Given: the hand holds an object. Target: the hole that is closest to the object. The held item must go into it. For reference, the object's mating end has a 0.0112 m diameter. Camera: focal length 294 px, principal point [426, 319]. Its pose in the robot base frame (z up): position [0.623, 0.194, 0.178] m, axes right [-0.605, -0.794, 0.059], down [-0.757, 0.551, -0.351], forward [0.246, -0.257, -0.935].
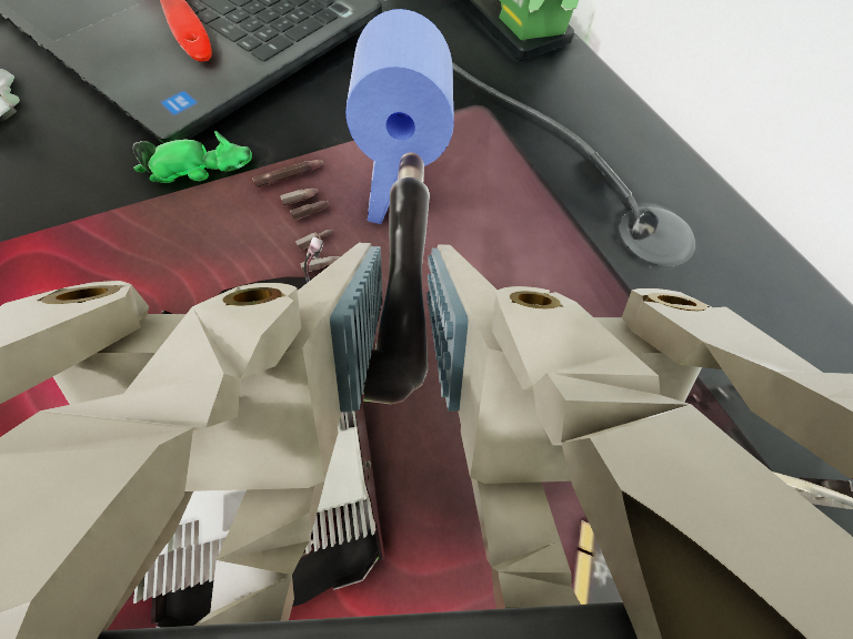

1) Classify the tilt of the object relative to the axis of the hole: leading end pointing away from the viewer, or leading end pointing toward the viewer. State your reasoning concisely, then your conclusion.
If it were straight, the object would be seen about 41° from end-on
It's seen about 31° from end-on
Its rear end leans 41 - 31 = 10° toward the viewer, so its leading end points away from the viewer
Final answer: Away

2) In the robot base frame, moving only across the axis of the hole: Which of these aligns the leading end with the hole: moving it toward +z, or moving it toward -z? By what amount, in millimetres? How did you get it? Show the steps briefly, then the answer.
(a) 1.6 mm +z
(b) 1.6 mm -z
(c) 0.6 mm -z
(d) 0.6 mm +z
Move to the right ≈ -6.0 mm, along [-0.62, -0.78, -0.06]
Move away from the viewer ≈ 2.0 mm, along [0.03, 0.04, -1.00]
z: -6.0 × -0.06 + 2.0 × -1.0 = -1.6 mm
Final answer: b

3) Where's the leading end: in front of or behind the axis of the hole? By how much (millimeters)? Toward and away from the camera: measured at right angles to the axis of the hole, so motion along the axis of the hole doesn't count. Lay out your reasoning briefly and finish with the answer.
Leading end at [411, 162], hole at [400, 126]
Gap along the axis ≈ 24.3 mm
Pushed straight in, it lands at [413, 124]
Its miss has a component of 3.9 px toward the viewer
Scale that way ≈ 2.0 px/mm
Offset = 3.9 / 2.0 = 2.0 mm
Final answer: In front, 2.0 mm

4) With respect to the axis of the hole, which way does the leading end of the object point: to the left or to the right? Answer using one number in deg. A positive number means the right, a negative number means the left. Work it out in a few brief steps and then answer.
Leading end at [411, 162]
50 mm back along its center line: [406, 241]
If it were straight, that would be at [407, 257]
The difference has a component of 2.6 px to the left
At about 2.66 px/mm, that's 2.6 / 2.66 = 1.0 mm
Its rear end leans asin(1.0 / 50) = 1° that way, so its leading end points to the right
Final answer: 1

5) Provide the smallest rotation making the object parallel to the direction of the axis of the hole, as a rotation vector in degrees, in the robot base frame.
[-6, -8, 1]

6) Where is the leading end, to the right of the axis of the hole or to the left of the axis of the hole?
Right

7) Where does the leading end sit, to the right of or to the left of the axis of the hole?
Right

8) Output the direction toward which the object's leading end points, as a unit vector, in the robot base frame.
[0.77, -0.62, -0.18]
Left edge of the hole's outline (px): [385, 125]
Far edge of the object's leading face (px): [410, 173]
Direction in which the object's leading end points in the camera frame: [0.01, -0.86, 0.52]
